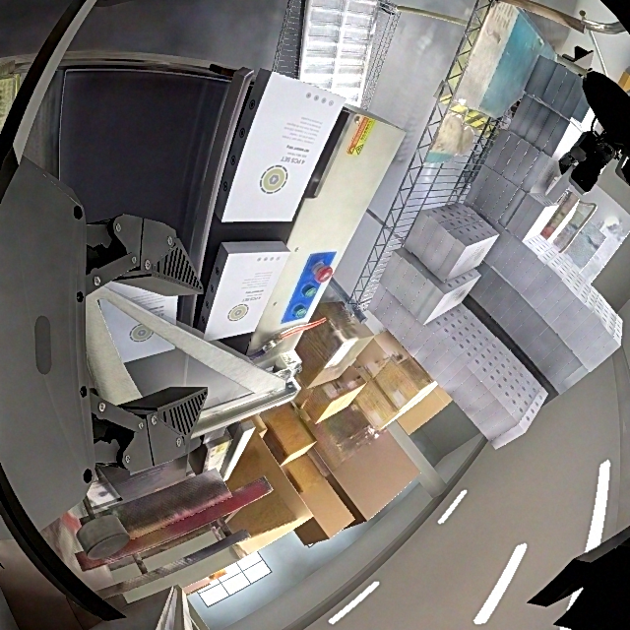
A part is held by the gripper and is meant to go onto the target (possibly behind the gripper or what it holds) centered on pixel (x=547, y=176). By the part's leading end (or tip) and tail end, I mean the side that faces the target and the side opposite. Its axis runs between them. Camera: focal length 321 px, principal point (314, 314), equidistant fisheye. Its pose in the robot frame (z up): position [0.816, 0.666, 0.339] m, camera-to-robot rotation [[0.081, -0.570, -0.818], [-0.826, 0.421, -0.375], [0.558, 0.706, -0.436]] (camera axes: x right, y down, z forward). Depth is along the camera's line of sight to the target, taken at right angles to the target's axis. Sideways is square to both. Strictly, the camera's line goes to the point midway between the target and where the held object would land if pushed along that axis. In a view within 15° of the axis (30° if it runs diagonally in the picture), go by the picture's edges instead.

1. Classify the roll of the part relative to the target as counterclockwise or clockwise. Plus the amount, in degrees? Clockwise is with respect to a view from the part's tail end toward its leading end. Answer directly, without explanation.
Clockwise, 7°

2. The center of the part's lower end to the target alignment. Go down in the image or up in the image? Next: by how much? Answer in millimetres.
Can't tell exactly from this view: probably between 6.0 mm down and 19.0 mm down. A closer look or another angle would help.

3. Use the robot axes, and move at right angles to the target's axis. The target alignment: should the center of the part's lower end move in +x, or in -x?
-x

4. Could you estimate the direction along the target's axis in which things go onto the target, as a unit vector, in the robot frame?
[0.00, 0.00, -1.00]

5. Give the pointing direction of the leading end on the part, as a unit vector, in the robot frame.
[0.17, 0.16, -0.97]

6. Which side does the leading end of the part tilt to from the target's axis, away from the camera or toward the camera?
Toward
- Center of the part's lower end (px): (558, 179)
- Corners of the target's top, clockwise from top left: (549, 157), (563, 163), (545, 193), (528, 193)
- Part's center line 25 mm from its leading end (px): (564, 186)
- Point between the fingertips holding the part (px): (569, 176)
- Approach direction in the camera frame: [-0.56, -0.71, 0.44]
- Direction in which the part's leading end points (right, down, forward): [-0.66, -0.71, 0.23]
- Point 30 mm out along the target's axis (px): (556, 183)

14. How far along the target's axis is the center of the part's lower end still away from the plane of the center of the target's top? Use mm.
Hard to tell at this size: probably 0 to 41 mm. A closer look would help.
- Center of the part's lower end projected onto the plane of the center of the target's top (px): (550, 173)
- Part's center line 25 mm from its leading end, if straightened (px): (565, 185)
